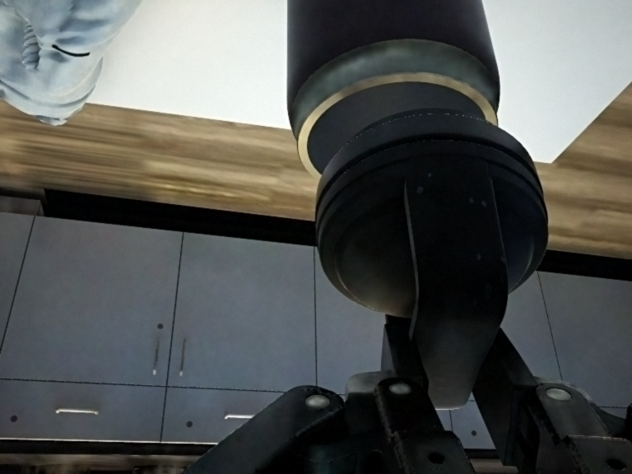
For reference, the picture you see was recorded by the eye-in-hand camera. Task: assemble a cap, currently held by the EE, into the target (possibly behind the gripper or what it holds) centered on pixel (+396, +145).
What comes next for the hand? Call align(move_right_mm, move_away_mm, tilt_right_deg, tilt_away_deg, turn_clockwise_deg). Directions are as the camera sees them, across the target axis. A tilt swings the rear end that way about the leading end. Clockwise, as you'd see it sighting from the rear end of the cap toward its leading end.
align(-7.8, 3.3, 0, 13, 0)

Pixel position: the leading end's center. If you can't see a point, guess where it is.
(422, 186)

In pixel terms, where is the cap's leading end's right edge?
(520, 174)

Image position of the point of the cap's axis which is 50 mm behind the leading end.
(436, 298)

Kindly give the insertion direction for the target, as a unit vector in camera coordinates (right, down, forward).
[-0.02, -0.88, 0.48]

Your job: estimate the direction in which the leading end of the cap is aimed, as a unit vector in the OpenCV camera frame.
[0.04, -0.75, 0.66]

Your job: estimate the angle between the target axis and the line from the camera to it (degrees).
52.8 deg

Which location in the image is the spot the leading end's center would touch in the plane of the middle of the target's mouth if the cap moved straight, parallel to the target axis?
(415, 137)
